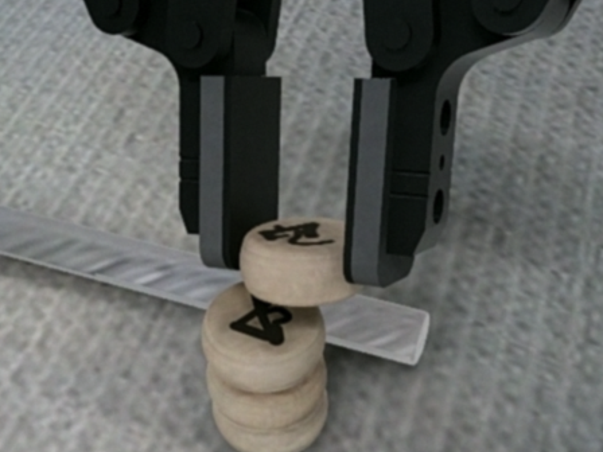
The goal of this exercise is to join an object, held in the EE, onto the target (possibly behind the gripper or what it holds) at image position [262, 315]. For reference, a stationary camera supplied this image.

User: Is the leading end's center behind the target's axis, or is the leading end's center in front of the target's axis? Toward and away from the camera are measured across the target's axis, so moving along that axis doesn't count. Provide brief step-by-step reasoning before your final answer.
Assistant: Leading end at (305, 287), target at (262, 315)
Gap along the axis ≈ 5.5 mm
Pushed straight on, it lands at (305, 306)
Its miss has a component of 6.6 px away from the viewer
Scale that way ≈ 3.55 px/mm
Offset = 6.6 / 3.55 = 1.9 mm
=> Behind
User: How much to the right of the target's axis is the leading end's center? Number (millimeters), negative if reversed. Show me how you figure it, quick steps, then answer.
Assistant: Leading end at (305, 287), target at (262, 315)
Gap along the axis ≈ 5.5 mm
Pushed straight on, it lands at (305, 306)
Its miss has a component of 44.0 px to the right
Scale that way ≈ 4.99 px/mm
Offset = 44.0 / 4.99 = 8.8 mm
=> 8.8
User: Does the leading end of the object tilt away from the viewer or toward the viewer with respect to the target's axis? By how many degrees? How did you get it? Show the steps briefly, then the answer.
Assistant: Leading end at (305, 287)
10 mm back along its center line: (303, 238)
If it were straight, that would be at (304, 249)
The difference has a component of 13.9 px away from the viewer
At about 3.48 px/mm, that's 13.9 / 3.48 = 4.0 mm
Its back end leans asin(4.0 / 10) = 24° that way, so its leading end points toward the viewer
=> 24° toward
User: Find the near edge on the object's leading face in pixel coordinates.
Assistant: (307, 309)
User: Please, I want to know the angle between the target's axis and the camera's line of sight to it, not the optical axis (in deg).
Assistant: 44
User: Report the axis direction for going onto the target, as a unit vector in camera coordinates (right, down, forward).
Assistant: [0.09, 0.70, 0.71]
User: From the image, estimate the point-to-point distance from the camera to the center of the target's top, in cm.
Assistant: 20.9 cm
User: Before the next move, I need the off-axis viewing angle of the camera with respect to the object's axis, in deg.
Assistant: 69
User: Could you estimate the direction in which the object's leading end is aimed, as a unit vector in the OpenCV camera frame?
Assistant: [0.06, 0.93, 0.37]
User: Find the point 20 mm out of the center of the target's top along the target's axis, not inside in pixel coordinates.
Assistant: (256, 240)
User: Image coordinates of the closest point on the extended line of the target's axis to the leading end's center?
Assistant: (260, 295)
